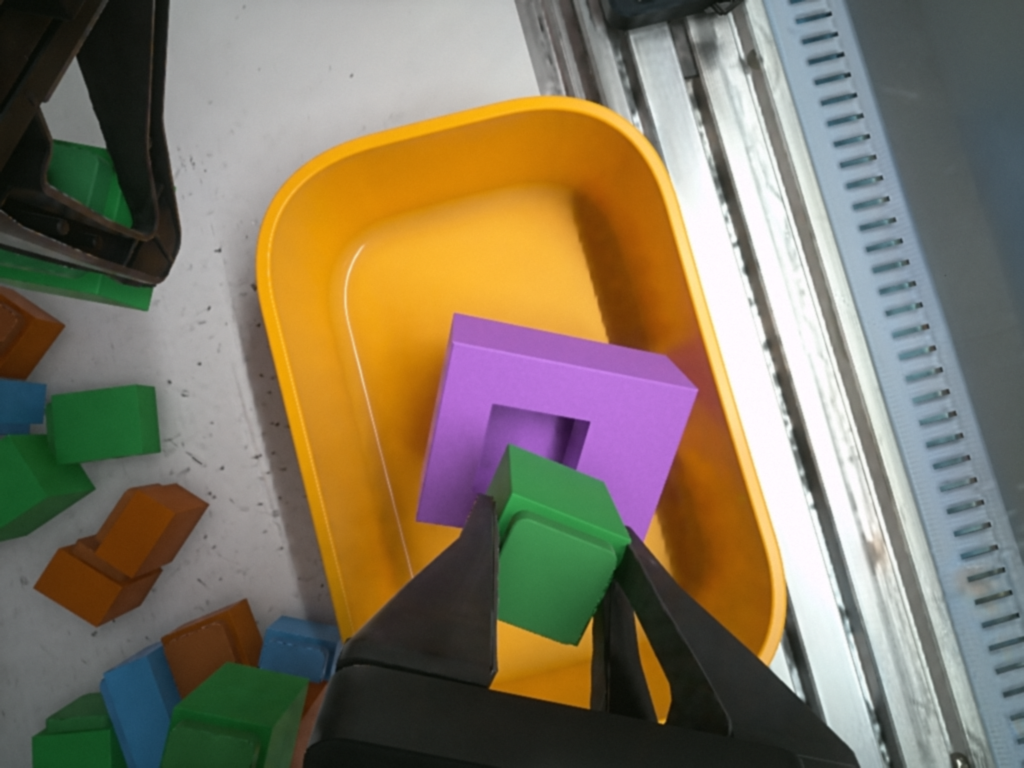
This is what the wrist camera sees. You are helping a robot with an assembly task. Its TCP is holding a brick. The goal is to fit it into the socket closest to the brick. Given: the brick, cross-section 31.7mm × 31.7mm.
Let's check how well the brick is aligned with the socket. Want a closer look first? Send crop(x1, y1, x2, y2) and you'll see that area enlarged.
crop(410, 290, 760, 640)
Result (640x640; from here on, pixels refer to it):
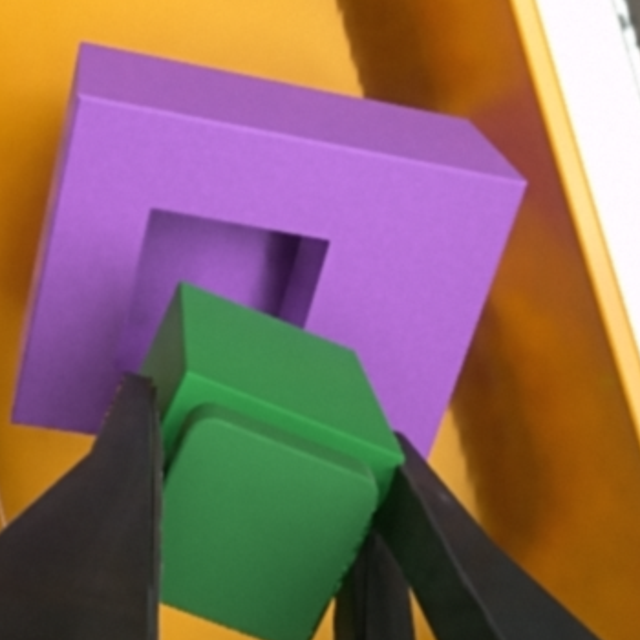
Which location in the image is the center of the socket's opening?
(219, 305)
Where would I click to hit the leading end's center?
(229, 398)
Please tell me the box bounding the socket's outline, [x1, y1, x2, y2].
[112, 207, 330, 396]
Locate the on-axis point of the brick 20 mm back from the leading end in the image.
(238, 454)
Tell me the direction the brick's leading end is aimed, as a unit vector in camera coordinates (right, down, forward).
[-0.03, -0.22, 0.98]
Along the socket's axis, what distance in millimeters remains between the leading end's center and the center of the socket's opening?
26.8 mm
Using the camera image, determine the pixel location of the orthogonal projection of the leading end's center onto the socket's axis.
(236, 382)
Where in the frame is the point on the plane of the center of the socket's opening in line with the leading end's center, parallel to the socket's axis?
(214, 320)
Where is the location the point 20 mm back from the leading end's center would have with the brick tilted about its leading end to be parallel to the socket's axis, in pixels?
(244, 472)
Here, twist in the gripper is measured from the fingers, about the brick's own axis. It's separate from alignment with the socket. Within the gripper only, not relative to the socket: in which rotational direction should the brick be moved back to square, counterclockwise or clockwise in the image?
Counterclockwise
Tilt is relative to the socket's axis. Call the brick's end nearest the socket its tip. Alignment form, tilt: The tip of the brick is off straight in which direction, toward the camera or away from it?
The tip is off straight by 9° away from the camera.
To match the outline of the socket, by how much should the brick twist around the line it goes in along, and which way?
Anticlockwise, 11°.
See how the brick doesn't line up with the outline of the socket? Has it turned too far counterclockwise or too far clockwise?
clockwise
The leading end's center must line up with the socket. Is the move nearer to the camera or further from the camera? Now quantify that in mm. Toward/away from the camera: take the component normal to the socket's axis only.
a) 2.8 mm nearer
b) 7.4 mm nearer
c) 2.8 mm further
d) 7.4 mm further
a
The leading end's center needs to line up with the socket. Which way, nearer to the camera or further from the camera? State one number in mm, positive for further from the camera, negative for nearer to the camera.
-2.8
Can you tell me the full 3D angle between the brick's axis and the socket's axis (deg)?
9
